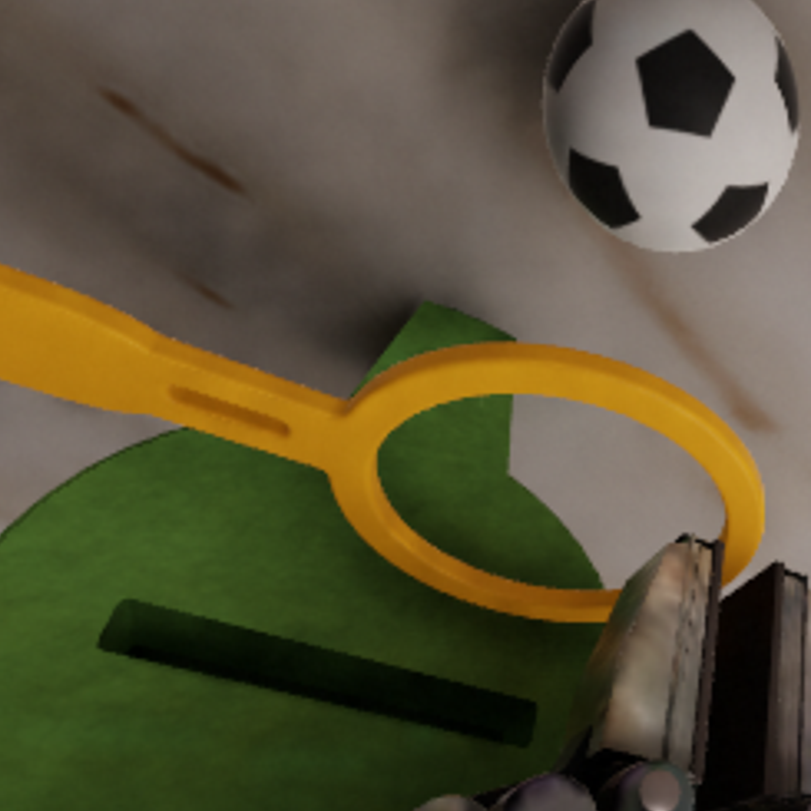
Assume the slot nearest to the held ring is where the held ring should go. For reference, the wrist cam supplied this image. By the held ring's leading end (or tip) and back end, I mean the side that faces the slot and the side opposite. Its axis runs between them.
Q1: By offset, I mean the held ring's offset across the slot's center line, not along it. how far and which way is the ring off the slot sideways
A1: 14.1 mm right
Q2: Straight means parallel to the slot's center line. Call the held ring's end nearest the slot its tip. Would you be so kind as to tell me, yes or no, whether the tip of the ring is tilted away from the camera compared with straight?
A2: No
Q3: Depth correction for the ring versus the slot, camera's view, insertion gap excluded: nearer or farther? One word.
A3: nearer
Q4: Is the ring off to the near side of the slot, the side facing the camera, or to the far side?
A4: far
